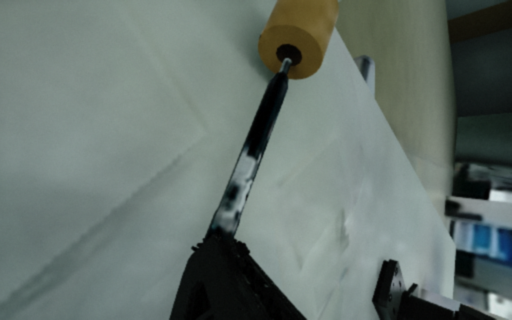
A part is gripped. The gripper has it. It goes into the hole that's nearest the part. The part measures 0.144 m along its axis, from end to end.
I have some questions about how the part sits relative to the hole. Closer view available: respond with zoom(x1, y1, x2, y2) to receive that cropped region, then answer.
zoom(240, 10, 340, 110)
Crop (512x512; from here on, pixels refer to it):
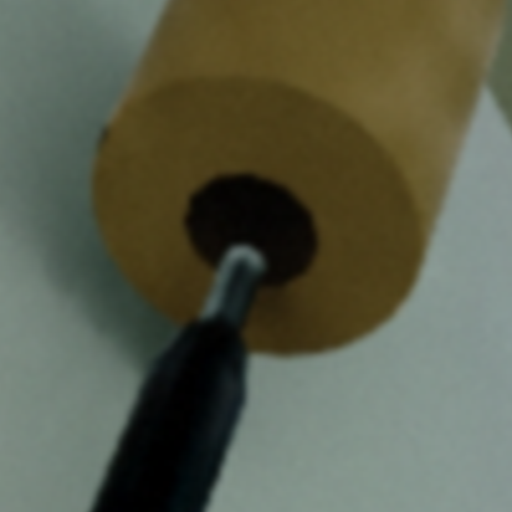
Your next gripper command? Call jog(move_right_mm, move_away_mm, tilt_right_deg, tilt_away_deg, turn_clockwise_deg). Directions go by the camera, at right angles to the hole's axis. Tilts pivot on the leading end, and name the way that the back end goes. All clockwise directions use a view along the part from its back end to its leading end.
jog(-0.6, -1.7, -1, 1, 0)
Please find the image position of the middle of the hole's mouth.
[250, 233]
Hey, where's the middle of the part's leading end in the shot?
[244, 264]
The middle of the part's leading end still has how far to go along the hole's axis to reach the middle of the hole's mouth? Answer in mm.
2.3 mm
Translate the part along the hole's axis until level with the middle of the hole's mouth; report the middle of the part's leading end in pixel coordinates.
[251, 247]
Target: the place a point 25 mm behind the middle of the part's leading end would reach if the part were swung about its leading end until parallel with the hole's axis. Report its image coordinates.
[166, 455]
